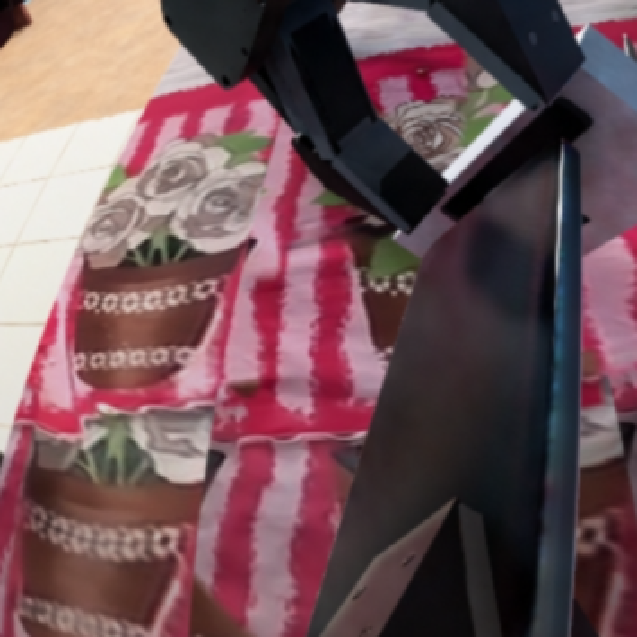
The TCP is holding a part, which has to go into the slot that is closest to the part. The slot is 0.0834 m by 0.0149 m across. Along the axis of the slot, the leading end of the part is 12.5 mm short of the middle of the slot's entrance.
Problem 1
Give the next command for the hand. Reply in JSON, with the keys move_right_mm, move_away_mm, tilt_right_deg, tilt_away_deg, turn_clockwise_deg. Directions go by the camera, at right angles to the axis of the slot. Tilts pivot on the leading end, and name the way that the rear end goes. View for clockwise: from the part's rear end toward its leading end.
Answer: {"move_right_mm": -0.7, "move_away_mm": -2.2, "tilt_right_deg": -8, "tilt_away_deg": 17, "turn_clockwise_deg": -7}
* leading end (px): (496, 200)
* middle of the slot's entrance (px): (507, 172)
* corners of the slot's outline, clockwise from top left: (442, 207), (555, 100), (591, 127), (471, 226)
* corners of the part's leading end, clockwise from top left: (430, 243), (556, 135), (573, 151), (446, 255)
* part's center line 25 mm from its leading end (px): (488, 244)
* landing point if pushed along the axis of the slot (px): (507, 176)
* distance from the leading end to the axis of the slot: 2.3 mm
